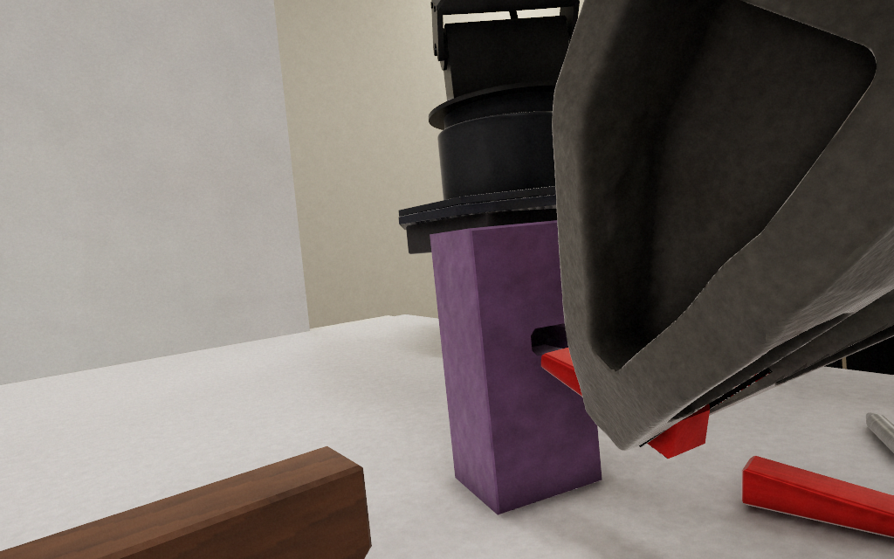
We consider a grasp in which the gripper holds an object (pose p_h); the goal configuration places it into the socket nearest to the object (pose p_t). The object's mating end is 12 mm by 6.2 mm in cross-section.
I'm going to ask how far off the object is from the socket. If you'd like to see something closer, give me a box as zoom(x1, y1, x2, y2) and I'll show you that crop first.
zoom(450, 260, 590, 400)
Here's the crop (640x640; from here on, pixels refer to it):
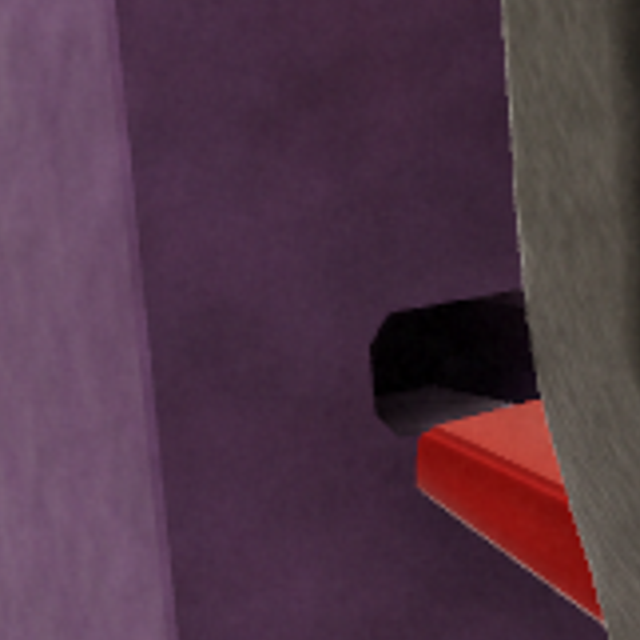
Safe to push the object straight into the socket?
Not yet. Tilt the object's tail end 11.2° up in the image and 8.4° towards the camera, pivoting on its leading end. Shift the object 4 mm up in the image and 6 mm away from the camera. Then slide it straight in.
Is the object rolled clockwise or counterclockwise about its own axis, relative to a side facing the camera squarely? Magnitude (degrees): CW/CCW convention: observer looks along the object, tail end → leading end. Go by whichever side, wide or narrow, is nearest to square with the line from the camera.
35.0° counterclockwise
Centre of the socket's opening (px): (464, 362)
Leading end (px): (484, 437)
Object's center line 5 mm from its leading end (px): (541, 470)
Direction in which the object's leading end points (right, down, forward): [-0.47, -0.24, 0.85]
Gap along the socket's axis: 12 mm
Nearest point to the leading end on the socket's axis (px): (582, 388)
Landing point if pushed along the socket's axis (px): (371, 408)
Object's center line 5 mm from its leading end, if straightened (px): (536, 451)
